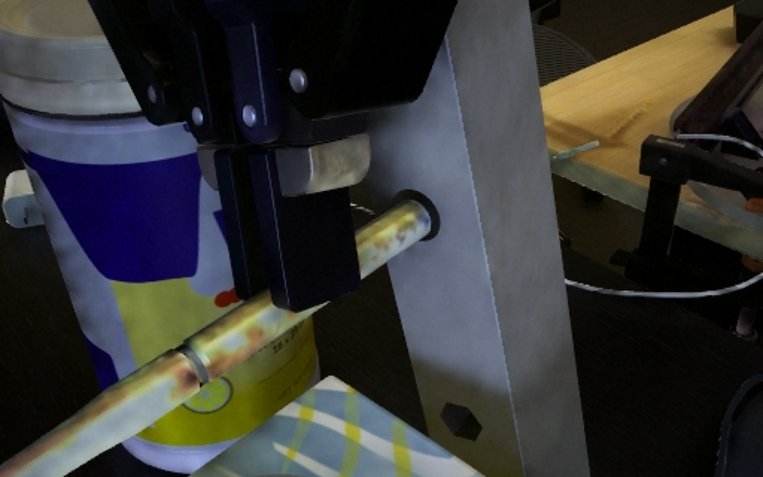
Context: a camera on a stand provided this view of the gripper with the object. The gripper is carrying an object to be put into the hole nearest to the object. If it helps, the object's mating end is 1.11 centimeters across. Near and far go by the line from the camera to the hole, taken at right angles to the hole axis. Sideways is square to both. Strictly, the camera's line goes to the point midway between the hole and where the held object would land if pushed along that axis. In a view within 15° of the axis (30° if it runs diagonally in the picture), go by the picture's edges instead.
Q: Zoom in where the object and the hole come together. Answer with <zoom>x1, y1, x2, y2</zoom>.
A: <zoom>330, 140, 480, 290</zoom>
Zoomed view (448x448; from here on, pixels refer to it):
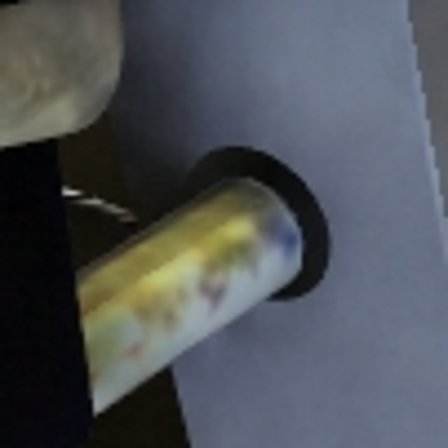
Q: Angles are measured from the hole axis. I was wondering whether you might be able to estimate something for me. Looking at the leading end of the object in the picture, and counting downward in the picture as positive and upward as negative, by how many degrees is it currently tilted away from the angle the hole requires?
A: +6°
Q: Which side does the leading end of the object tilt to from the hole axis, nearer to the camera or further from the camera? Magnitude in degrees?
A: nearer, 8°
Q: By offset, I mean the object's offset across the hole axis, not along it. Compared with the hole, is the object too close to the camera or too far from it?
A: Too close
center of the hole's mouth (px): (255, 224)
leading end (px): (263, 226)
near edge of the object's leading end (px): (292, 200)
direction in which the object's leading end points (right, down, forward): [0.69, -0.45, 0.57]
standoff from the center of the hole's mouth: 1.1 mm
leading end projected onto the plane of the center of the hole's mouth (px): (269, 221)
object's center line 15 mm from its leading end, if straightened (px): (172, 304)
